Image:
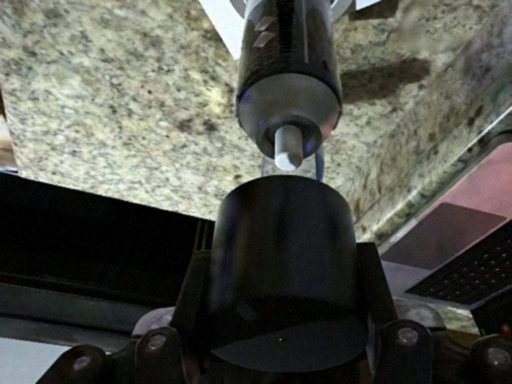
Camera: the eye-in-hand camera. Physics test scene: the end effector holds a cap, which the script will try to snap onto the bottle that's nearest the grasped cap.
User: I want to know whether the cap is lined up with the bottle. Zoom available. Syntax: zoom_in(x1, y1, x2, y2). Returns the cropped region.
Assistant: zoom_in(130, 100, 360, 330)
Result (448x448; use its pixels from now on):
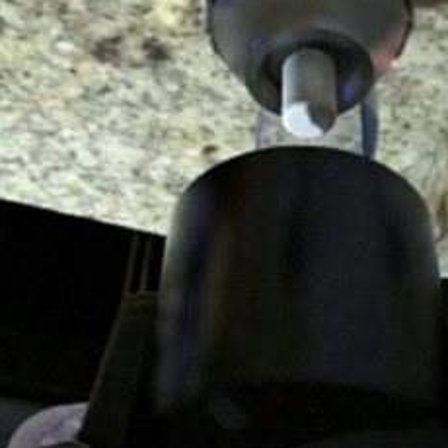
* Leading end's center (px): (299, 240)
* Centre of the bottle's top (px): (308, 122)
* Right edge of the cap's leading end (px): (432, 240)
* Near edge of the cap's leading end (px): (298, 144)
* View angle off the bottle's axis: 48.3°
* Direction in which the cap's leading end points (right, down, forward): [0.05, -0.71, 0.70]
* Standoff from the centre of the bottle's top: 31 mm
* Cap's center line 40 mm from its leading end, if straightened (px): (297, 442)

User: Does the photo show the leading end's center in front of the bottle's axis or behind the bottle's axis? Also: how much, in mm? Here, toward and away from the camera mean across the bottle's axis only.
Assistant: 0 mm

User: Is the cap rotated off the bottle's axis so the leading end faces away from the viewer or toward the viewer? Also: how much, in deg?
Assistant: Away, 6.8°

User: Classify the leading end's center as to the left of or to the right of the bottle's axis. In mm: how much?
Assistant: Left, 2 mm
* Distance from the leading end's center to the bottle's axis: 2 mm
